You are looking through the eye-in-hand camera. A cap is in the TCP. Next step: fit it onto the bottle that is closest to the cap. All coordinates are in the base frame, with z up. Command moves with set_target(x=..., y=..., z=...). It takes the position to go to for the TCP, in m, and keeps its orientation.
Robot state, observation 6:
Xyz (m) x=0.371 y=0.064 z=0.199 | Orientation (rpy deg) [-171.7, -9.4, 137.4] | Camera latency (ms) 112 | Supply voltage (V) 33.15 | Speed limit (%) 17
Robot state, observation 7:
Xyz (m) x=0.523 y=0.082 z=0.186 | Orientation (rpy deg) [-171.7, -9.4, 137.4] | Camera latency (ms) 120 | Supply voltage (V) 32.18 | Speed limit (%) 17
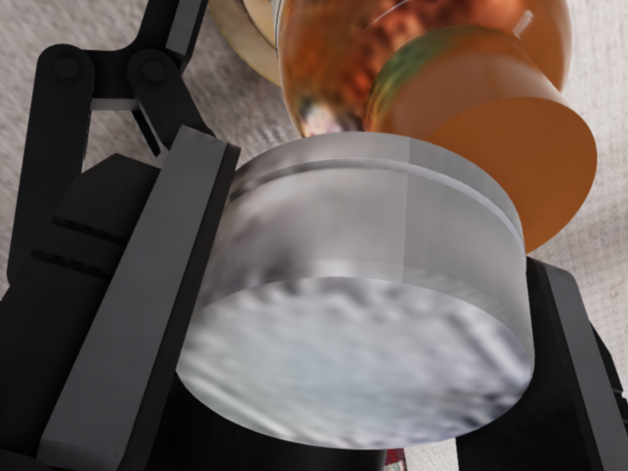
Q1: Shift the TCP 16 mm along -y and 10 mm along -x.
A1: set_target(x=0.513, y=0.066, z=0.186)
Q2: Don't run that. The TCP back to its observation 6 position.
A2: set_target(x=0.371, y=0.064, z=0.199)
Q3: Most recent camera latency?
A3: 120 ms
